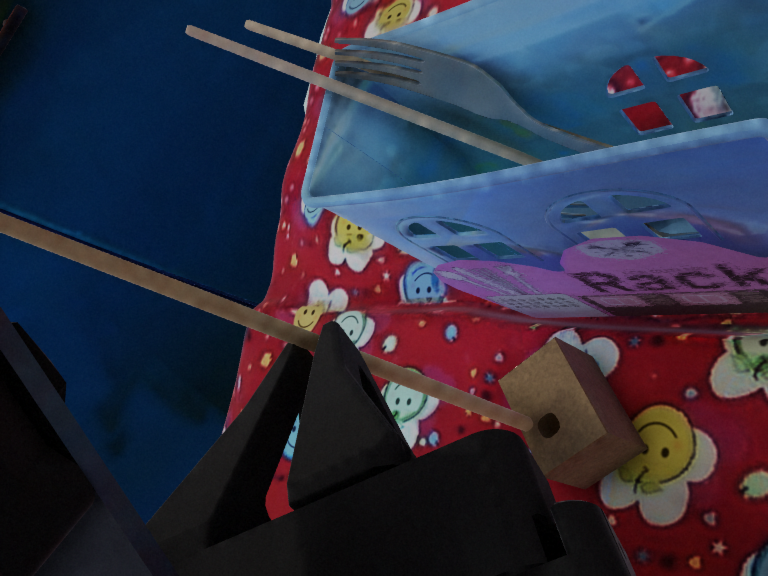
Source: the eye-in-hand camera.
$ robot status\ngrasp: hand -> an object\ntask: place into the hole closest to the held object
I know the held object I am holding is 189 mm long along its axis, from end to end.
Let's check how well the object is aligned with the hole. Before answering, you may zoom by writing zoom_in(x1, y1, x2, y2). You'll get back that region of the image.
zoom_in(460, 380, 570, 490)
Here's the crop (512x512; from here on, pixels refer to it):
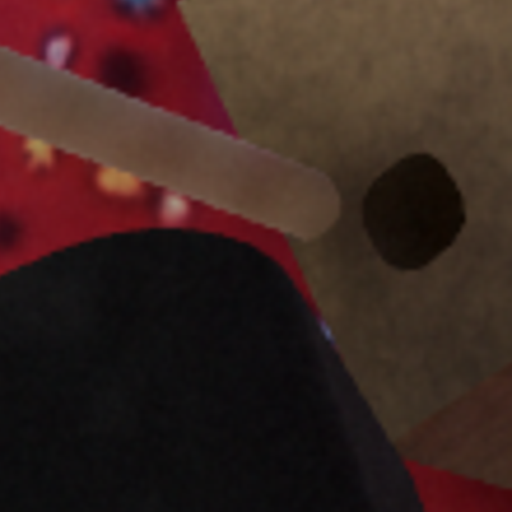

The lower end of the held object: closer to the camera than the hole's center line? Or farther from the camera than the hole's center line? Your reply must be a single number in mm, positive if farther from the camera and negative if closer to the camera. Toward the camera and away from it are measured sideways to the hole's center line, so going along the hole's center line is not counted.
6.7

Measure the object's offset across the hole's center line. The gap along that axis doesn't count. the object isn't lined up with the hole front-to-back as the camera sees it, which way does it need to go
forward, toward the camera
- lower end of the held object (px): (316, 207)
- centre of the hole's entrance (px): (412, 211)
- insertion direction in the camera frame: [0.69, 0.33, 0.64]
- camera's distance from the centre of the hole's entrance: 25.9 cm
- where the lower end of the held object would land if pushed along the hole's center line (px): (331, 212)
